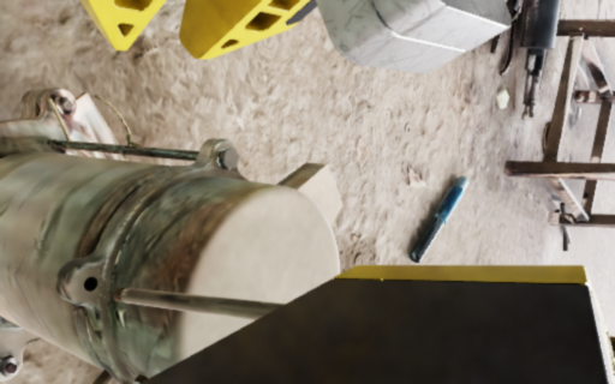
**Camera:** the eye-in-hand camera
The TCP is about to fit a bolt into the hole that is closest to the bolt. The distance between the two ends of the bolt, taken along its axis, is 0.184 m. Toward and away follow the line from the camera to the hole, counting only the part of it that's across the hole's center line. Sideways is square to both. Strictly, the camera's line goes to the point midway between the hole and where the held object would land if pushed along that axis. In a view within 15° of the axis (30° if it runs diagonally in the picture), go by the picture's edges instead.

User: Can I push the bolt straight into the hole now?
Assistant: No. Swing the bolt's rear end 6 degrees down in the image and 11 degrees farther from the camera, pivoting on its leading end. Move the bolt 1.8 mm farther from the camera. Then guide it straight in.
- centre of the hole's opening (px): (90, 283)
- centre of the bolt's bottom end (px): (118, 294)
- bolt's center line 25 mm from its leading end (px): (151, 298)
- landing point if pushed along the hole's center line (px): (87, 282)
